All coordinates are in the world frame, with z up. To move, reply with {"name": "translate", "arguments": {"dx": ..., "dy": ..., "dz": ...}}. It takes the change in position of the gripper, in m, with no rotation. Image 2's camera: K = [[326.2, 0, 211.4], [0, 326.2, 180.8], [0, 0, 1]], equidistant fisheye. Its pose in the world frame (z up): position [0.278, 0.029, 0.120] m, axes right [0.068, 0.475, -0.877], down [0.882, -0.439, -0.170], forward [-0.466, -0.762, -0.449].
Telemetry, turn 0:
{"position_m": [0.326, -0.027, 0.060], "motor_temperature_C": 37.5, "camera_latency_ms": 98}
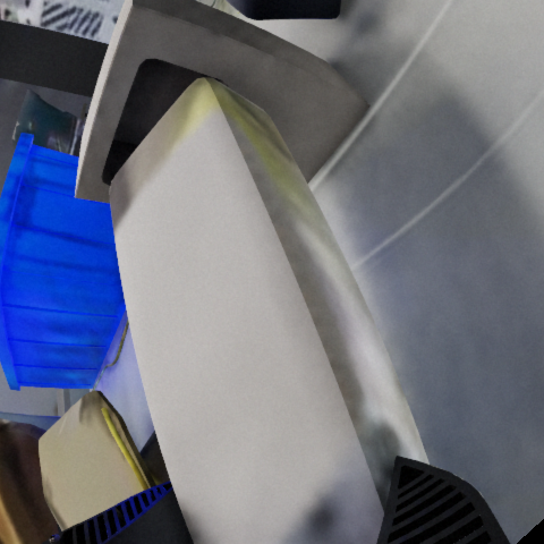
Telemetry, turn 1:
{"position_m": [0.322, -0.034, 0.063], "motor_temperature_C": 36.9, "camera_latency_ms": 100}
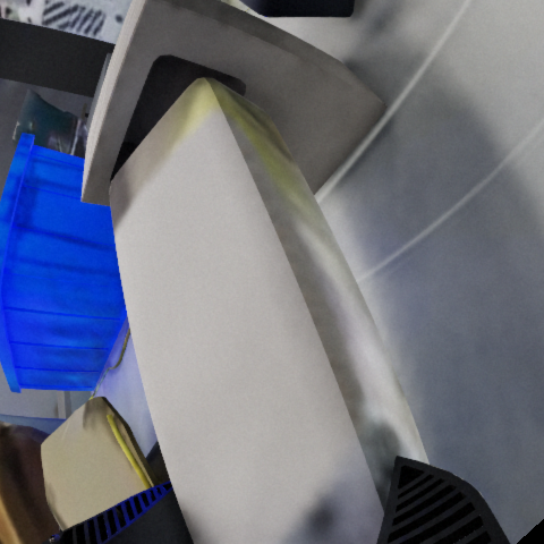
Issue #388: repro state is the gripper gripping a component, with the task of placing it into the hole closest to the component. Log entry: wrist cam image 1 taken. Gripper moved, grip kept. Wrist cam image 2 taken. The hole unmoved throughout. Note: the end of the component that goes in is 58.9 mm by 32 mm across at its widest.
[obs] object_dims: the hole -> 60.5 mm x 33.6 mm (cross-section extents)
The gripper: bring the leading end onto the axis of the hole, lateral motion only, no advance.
{"name": "translate", "arguments": {"dx": 0.000, "dy": -0.001, "dz": 0.003}}
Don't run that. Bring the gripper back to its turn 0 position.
{"name": "translate", "arguments": {"dx": 0.004, "dy": 0.007, "dz": -0.003}}
